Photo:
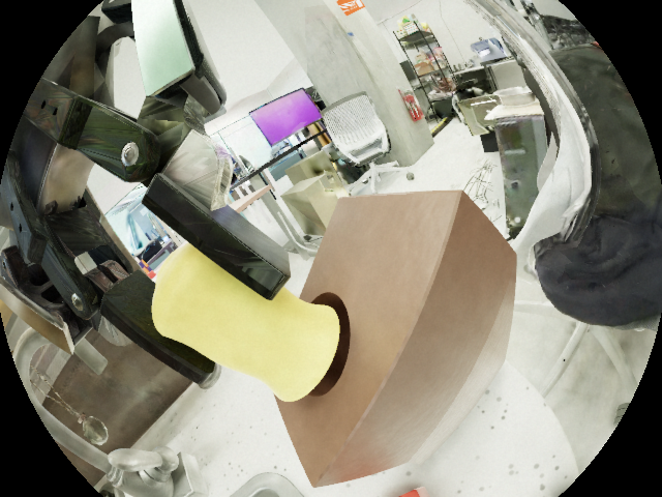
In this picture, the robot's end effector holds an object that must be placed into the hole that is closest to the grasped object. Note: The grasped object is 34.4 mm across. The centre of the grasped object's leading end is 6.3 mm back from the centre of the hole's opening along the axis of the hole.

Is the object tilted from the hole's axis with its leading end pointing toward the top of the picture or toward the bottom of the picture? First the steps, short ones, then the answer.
Leading end at (302, 352)
30 mm back along its center line: (219, 303)
If it were straight, that would be at (208, 330)
The difference has a component of 28.9 px toward the top of the picture
At about 3.51 px/mm, that's 28.9 / 3.51 = 8.2 mm
Its rear end leans asin(8.2 / 30) = 16° that way, so its leading end points toward the bottom of the picture
=> Down

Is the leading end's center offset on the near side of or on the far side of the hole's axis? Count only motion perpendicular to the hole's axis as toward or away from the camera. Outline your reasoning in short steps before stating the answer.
Leading end at (302, 352), hole at (316, 343)
Gap along the axis ≈ 6.3 mm
Pushed straight in, it lands at (319, 354)
Its miss has a component of 4.5 px to the near side
Scale that way ≈ 1.46 px/mm
Offset = 4.5 / 1.46 = 3.1 mm
=> Near side

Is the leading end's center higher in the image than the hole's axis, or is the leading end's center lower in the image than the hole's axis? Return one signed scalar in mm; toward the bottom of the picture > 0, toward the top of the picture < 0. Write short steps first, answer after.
Leading end at (302, 352), hole at (316, 343)
Gap along the axis ≈ 6.3 mm
Pushed straight in, it lands at (319, 354)
Its miss has a component of 10.3 px toward the bottom of the picture
Scale that way ≈ 2.87 px/mm
Offset = 10.3 / 2.87 = 3.6 mm
=> 3.6
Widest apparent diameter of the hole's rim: 105 px
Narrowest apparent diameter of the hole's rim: 54 px
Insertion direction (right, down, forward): [0.83, 0.34, 0.44]
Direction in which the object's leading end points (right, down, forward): [0.73, 0.59, 0.35]
